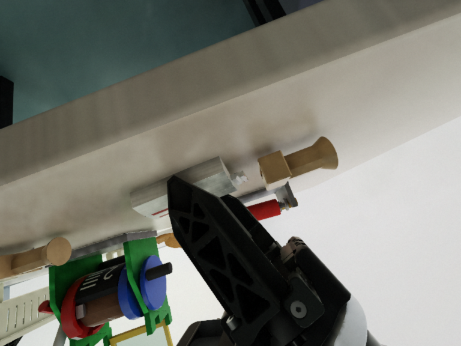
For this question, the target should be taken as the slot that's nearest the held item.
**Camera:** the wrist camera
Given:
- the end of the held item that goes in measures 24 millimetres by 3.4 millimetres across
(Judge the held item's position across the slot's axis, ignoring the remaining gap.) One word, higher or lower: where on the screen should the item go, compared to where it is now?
lower
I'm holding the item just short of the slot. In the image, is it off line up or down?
up
